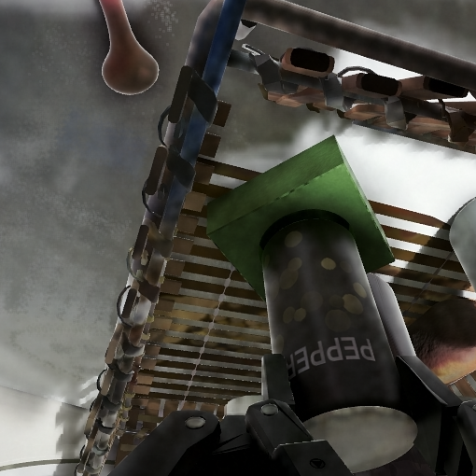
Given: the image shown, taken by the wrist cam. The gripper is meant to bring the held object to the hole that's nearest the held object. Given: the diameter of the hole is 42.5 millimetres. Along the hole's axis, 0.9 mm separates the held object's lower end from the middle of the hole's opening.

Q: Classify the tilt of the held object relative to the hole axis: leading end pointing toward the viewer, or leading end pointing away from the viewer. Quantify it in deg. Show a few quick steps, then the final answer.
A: Leading end at (307, 253)
50 mm back along its center line: (329, 343)
If it were straight, that would be at (326, 342)
The difference has a component of 1.6 px away from the viewer
At about 1.69 px/mm, that's 1.6 / 1.69 = 0.9 mm
Its rear end leans asin(0.9 / 50) = 1° that way, so its leading end points toward the viewer
Answer: 1° toward
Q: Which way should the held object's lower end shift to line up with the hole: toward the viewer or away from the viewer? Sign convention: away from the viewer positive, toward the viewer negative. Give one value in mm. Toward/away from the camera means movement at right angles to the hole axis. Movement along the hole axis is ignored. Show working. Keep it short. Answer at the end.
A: Leading end at (307, 253), hole at (306, 248)
Gap along the axis ≈ 0.9 mm
Pushed straight in, it lands at (307, 251)
Its miss has a component of 3.4 px away from the viewer
Scale that way ≈ 1.72 px/mm
Offset = 3.4 / 1.72 = 2.0 mm
Answer: -2.0
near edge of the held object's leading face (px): (300, 217)
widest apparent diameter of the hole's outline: 98 px
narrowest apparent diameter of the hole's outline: 72 px
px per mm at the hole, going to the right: 2.3
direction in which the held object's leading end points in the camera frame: [-0.07, -0.71, 0.71]
